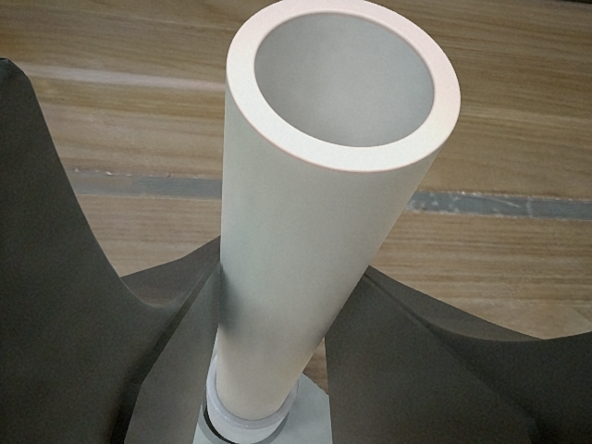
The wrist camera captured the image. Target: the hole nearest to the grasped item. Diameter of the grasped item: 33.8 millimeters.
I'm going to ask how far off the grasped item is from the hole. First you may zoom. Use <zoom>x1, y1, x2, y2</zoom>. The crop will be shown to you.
<zoom>130, 254, 320, 444</zoom>
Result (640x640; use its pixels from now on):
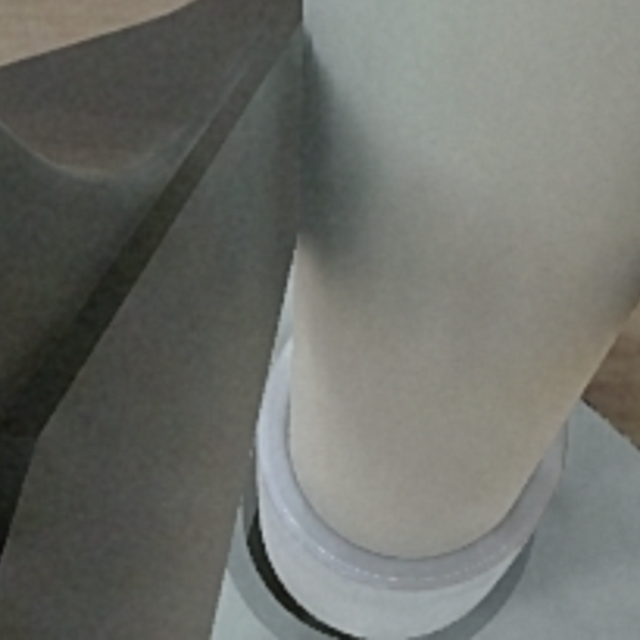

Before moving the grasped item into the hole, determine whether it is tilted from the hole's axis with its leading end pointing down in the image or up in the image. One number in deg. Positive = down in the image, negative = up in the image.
-2

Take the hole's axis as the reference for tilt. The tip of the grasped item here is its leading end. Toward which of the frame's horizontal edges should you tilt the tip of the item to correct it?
Toward the bottom edge

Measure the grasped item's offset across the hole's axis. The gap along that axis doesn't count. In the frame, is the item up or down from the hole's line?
It's down from the line in the frame.
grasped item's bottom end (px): (391, 500)
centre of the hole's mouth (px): (379, 498)
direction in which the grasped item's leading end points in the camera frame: [-0.14, 0.49, 0.86]

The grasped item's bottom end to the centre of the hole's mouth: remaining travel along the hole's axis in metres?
Hard to tell when looking along the axis: about 0.0000 to 0.0180 m. A look from the side would settle it.
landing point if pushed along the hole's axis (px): (390, 504)
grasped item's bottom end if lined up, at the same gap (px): (380, 494)
